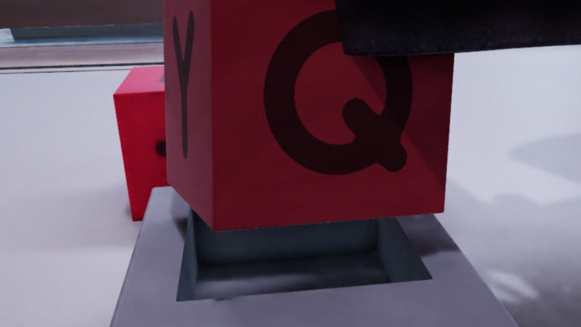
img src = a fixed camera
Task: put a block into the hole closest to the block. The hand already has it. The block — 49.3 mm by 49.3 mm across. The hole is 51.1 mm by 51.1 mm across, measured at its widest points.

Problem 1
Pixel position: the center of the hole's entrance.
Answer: x=294, y=234

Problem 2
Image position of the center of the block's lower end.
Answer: x=292, y=196

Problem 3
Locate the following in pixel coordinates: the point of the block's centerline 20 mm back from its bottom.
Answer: x=294, y=109

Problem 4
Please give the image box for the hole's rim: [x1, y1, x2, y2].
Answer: [175, 187, 433, 301]

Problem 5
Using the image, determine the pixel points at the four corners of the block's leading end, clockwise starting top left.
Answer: x=166, y=182, x=343, y=173, x=445, y=213, x=213, y=232

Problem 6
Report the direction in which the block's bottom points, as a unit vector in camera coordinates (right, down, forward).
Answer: [-0.02, 0.98, 0.20]

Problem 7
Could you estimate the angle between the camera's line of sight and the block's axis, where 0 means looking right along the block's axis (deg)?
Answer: 78

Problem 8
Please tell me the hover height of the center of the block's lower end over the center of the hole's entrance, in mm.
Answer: 9.3

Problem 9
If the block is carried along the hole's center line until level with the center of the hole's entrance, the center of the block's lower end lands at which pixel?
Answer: x=294, y=233

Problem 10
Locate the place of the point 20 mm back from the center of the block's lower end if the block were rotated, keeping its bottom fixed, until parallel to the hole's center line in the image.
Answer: x=289, y=111

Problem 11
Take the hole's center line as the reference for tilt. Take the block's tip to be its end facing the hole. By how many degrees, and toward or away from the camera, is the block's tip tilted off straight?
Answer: 10 degrees, toward the camera.

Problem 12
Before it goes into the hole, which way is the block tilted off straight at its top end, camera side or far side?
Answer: Far side

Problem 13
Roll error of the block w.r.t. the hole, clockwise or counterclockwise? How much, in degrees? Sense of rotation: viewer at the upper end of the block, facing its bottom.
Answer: 15° counterclockwise

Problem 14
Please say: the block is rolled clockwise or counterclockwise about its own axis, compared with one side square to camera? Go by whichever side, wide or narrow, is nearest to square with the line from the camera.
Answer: counterclockwise

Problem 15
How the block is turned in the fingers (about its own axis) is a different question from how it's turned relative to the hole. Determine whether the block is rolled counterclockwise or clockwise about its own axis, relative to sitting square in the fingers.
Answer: counterclockwise

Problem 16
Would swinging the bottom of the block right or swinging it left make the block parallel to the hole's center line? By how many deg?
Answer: 3° right

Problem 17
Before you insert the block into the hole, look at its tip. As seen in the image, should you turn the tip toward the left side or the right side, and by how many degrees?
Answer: The right side, 3 degrees
